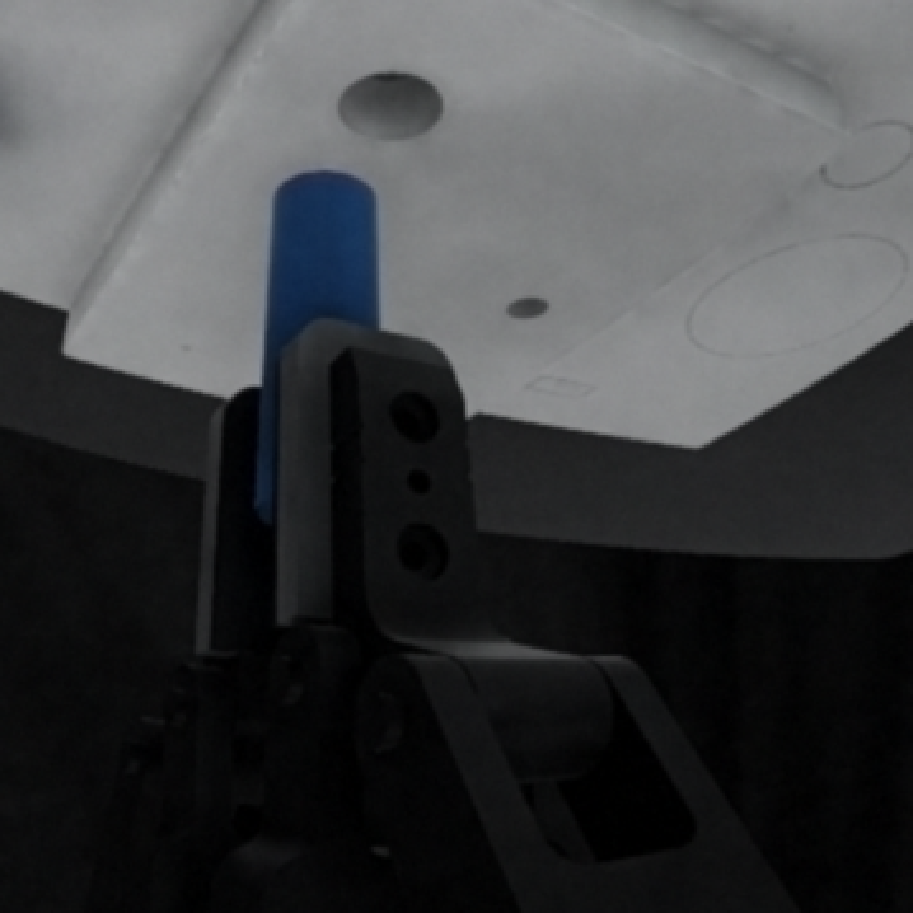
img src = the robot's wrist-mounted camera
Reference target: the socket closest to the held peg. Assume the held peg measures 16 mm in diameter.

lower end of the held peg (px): (324, 200)
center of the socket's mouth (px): (390, 108)
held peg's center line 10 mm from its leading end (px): (324, 255)
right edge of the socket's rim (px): (442, 108)
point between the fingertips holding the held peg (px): (326, 426)
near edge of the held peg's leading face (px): (323, 168)
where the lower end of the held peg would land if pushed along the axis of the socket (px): (327, 116)
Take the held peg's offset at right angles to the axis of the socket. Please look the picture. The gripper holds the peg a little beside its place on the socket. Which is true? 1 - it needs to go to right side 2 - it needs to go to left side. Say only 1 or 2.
1
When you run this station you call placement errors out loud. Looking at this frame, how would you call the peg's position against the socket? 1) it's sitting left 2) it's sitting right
1
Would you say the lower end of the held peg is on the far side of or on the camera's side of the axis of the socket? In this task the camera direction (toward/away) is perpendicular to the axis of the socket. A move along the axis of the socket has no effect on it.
far side
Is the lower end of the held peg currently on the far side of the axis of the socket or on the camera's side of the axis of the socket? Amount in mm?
1.9 mm to the far side
